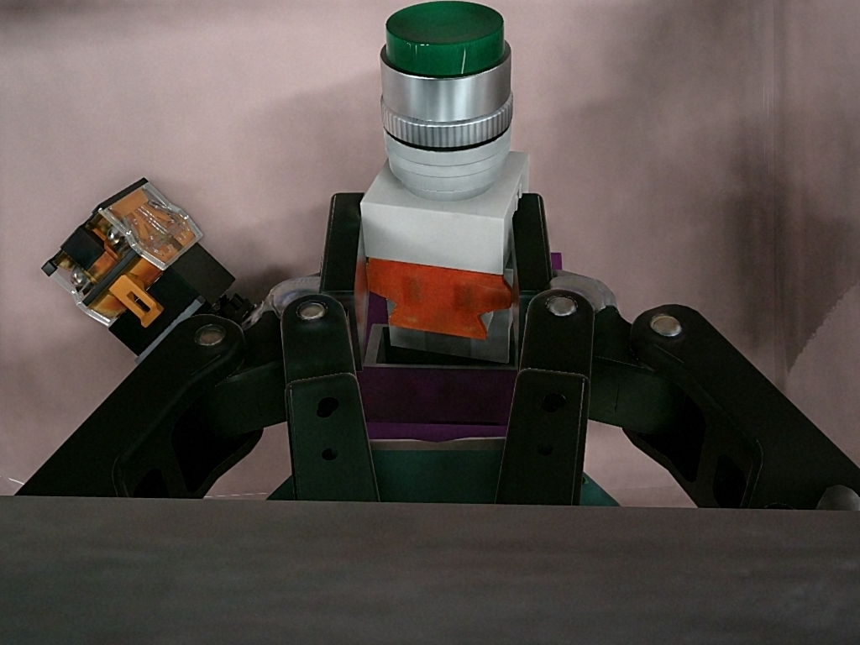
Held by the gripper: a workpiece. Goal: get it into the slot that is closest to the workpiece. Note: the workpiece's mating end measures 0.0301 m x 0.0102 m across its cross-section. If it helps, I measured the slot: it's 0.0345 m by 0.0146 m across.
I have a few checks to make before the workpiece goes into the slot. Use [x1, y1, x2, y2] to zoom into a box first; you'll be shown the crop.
[170, 0, 640, 470]
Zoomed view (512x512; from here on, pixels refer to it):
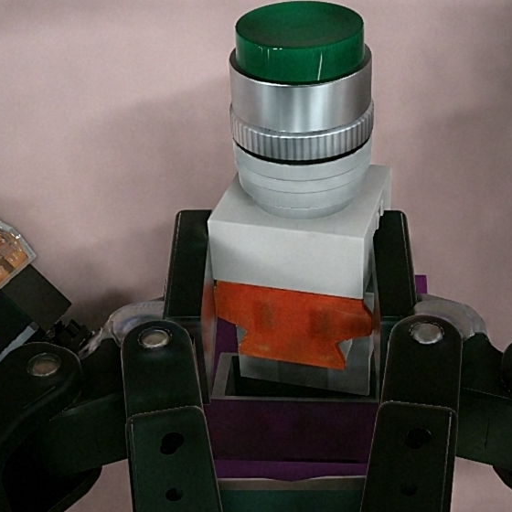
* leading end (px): [308, 372]
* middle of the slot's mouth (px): [302, 376]
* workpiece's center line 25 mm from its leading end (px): [306, 283]
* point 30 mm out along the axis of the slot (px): [298, 268]
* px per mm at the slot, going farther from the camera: 2.7
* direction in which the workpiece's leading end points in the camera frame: [0.04, 0.77, 0.63]
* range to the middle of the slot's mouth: 23.0 cm
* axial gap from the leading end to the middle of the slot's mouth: 1 mm
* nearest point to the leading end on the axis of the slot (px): [301, 373]
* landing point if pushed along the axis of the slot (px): [308, 375]
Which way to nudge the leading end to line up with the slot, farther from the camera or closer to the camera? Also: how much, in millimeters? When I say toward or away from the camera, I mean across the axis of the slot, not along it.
0 mm
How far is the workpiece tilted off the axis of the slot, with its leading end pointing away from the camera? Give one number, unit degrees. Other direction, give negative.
1
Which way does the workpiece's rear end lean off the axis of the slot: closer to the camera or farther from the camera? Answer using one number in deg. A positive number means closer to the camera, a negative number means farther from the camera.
1
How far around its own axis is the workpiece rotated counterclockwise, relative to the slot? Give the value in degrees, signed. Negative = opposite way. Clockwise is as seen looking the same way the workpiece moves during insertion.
-11
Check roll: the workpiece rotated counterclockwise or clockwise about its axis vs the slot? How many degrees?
11° clockwise
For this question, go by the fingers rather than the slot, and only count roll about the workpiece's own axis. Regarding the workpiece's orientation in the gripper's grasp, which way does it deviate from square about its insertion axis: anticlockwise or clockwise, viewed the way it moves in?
Clockwise
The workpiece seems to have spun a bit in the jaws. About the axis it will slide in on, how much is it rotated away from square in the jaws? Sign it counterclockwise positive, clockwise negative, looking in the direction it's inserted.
-15°
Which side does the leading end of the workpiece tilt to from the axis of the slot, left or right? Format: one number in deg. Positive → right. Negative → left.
0
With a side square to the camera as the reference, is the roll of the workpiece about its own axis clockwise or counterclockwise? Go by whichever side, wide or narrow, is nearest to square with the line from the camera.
clockwise
